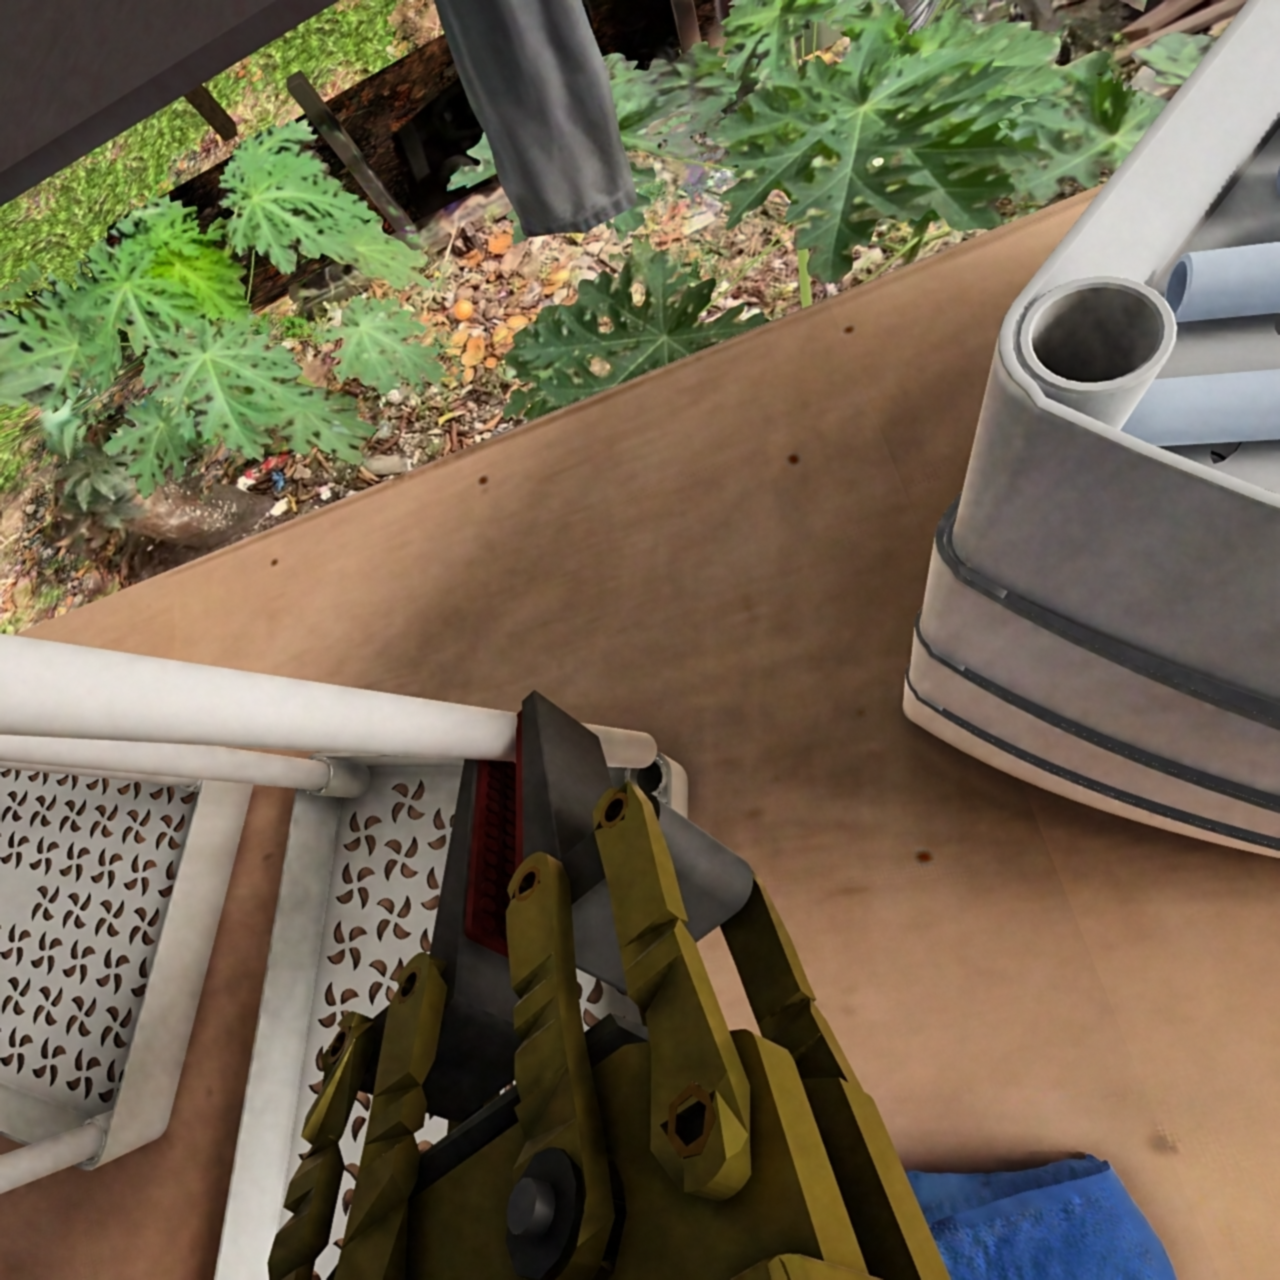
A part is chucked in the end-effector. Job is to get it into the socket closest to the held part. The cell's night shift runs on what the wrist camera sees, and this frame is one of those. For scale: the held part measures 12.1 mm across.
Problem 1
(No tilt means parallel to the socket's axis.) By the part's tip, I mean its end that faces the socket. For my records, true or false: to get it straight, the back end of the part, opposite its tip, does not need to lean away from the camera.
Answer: True
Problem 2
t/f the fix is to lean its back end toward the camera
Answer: true
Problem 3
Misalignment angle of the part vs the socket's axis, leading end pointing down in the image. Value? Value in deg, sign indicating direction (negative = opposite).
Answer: -7
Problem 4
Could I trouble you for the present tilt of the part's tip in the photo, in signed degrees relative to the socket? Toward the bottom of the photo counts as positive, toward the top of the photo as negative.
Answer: -7°
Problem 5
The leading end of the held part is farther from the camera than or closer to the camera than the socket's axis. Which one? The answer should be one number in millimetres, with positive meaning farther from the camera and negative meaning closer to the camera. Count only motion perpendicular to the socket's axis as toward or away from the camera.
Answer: 0
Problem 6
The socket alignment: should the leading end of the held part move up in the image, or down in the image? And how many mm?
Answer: 8 mm down
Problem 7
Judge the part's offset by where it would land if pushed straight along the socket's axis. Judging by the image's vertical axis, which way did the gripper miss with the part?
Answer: Up
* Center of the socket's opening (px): x=645, y=776
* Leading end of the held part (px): x=641, y=750
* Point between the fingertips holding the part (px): x=533, y=754
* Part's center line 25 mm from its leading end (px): x=605, y=746
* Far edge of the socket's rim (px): x=630, y=771
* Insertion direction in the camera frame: [0.31, 0.27, 0.91]
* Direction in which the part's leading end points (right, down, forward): [0.46, 0.19, 0.87]
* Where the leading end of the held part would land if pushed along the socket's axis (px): x=653, y=754
